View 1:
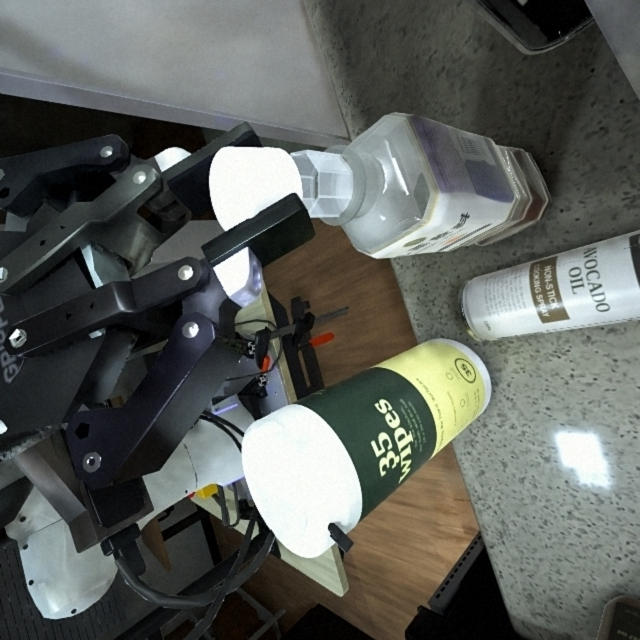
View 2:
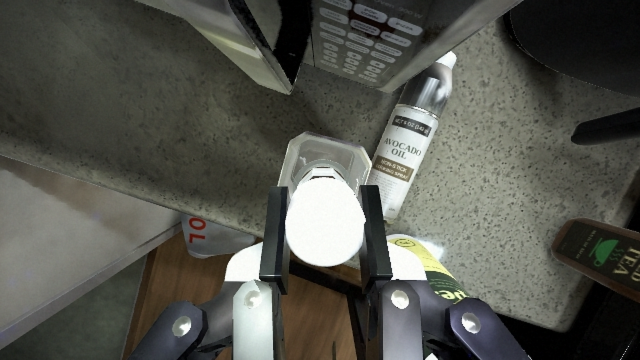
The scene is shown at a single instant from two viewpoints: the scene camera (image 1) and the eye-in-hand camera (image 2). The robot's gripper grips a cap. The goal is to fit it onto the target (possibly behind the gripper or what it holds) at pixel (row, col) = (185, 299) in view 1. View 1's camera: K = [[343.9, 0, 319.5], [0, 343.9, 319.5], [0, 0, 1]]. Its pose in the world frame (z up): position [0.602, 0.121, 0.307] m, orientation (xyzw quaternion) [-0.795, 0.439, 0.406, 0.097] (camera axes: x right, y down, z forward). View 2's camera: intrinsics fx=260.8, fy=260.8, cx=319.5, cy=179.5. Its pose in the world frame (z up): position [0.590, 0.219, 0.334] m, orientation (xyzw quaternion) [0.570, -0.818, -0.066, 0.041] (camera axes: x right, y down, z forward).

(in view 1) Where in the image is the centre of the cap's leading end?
[277, 193]
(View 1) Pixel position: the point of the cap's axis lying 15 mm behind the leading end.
[243, 194]
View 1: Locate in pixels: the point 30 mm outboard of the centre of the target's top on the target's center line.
[231, 180]
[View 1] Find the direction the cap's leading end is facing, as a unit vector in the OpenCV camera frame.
[0.75, -0.25, 0.61]
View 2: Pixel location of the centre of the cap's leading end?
[323, 212]
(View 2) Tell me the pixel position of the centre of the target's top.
[322, 198]
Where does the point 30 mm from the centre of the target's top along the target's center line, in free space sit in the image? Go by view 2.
[323, 217]
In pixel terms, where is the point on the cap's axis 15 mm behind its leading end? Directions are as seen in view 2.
[324, 225]
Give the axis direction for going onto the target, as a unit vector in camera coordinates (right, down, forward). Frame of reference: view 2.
[0.01, -0.15, 0.99]
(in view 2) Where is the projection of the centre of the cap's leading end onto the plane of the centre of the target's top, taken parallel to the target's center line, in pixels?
[323, 206]
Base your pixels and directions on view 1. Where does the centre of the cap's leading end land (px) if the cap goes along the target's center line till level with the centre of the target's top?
[295, 193]
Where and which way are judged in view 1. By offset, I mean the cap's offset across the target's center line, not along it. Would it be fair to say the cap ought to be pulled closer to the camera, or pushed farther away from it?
pulled
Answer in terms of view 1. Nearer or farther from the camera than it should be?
farther
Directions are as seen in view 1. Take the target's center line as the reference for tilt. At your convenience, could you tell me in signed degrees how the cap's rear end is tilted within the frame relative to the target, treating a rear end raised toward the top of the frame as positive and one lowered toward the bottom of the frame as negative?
-4°
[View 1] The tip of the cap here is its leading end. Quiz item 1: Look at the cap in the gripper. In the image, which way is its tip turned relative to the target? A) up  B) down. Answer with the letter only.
A
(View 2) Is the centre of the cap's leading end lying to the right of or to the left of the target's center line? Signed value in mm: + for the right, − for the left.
0.4
